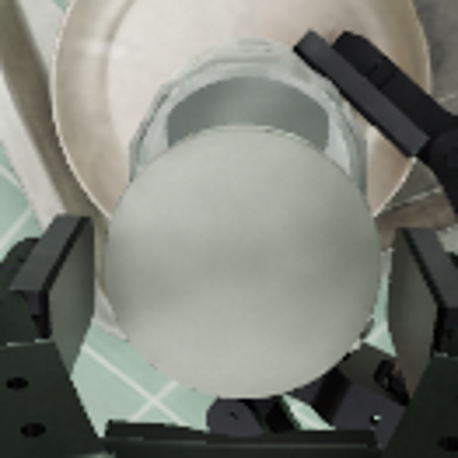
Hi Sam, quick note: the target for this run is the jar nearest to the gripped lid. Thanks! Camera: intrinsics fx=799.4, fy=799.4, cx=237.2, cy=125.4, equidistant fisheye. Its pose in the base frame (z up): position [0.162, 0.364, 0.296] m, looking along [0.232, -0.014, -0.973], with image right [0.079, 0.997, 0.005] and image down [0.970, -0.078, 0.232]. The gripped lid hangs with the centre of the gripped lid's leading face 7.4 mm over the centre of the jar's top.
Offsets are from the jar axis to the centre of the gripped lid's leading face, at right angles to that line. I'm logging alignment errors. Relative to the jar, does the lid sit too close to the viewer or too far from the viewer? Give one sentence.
It sits too far from the viewer.
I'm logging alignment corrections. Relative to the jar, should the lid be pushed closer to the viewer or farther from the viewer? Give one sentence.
It should be pushed closer to the viewer.
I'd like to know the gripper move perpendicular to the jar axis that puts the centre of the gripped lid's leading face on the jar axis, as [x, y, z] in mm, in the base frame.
[-15.4, 0.8, 0.0]
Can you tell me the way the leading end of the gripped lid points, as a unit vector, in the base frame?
[0.18, 0.00, -0.98]
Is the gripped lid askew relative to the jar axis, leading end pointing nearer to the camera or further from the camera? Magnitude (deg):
Further, 11 degrees
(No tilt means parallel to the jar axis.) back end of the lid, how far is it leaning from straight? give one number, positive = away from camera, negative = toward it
-11°
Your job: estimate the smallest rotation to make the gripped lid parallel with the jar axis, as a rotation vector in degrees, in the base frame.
[0, 11, 0]
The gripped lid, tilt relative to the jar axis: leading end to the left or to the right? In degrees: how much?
0 degrees
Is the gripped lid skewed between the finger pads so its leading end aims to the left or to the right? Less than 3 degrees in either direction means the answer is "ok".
ok
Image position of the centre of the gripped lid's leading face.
(251, 261)
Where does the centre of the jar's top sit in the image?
(248, 177)
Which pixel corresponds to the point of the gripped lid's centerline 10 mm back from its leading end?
(251, 273)
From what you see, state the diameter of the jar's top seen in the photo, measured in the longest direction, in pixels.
222 px
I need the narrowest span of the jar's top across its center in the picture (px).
211 px
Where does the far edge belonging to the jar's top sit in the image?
(254, 280)
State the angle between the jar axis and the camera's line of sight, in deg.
17 degrees
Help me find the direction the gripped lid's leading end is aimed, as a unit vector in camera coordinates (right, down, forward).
[0.01, -0.05, 1.00]
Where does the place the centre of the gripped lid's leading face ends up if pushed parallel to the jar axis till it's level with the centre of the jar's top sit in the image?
(250, 248)
